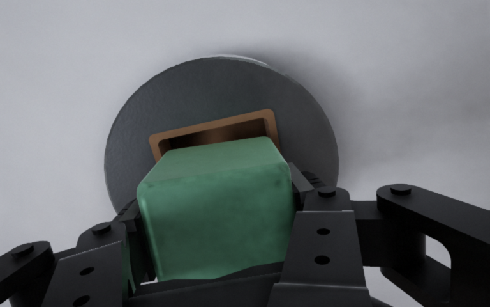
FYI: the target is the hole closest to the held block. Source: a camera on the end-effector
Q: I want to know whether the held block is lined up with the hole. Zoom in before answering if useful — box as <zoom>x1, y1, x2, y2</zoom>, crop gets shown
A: <zoom>110, 57, 360, 307</zoom>
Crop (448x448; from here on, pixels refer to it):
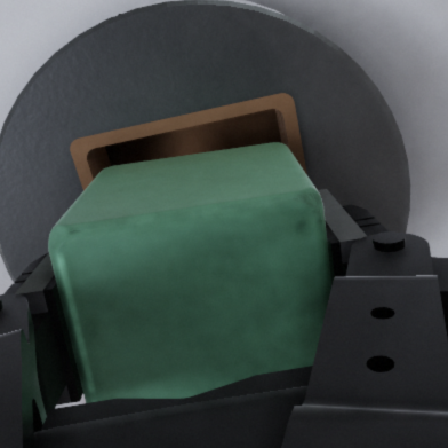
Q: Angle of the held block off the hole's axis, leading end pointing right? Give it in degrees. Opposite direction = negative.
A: 1
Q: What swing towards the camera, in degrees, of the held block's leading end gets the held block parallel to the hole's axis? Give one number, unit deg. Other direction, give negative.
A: 6
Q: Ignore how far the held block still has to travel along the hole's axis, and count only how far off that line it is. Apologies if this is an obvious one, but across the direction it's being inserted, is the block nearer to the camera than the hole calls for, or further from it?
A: further
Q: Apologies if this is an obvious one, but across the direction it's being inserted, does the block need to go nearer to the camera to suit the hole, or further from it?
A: nearer
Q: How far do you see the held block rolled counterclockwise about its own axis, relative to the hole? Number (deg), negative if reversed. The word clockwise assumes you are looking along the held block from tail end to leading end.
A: -4
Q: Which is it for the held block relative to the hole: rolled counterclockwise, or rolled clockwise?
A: Clockwise
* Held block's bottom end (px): (207, 240)
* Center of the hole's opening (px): (205, 219)
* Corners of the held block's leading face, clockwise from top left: (100, 166), (285, 139), (305, 308), (135, 333)
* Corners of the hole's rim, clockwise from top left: (83, 150), (281, 106), (314, 279), (139, 318)
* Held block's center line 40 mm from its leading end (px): (205, 317)
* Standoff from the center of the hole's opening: 6.2 mm
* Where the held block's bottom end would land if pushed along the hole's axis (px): (207, 230)
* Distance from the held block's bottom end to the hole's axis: 3.3 mm
